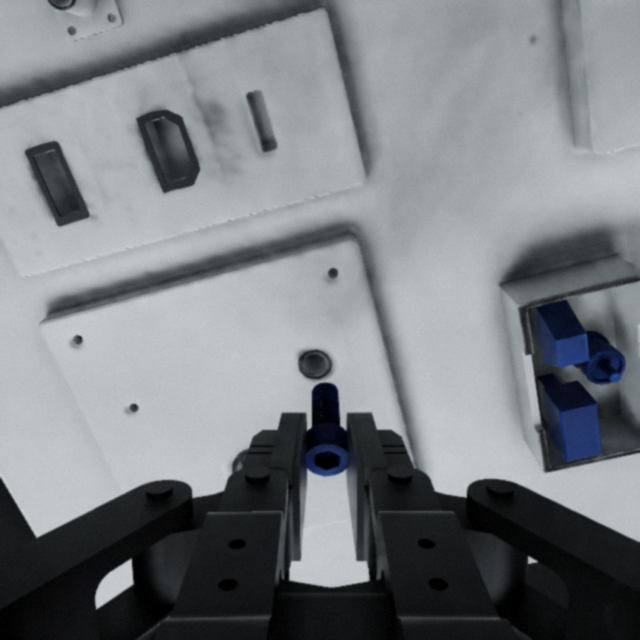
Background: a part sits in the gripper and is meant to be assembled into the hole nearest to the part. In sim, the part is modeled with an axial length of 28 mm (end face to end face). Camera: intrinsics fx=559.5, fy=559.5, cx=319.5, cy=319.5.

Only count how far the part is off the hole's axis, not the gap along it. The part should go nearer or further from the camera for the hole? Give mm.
Further, 1.9 mm.
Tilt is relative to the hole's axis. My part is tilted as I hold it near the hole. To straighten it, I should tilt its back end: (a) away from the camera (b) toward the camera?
b
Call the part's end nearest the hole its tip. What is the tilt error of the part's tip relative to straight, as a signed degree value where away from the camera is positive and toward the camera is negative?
-12°
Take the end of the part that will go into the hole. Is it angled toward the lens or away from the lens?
Toward the lens
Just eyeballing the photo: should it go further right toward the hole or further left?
It should go further left.
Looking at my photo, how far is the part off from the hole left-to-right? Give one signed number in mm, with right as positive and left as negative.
+3.4 mm
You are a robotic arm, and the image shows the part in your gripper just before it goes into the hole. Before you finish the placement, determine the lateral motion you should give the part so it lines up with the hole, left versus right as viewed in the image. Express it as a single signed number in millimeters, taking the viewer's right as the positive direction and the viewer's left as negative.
-3.4 mm
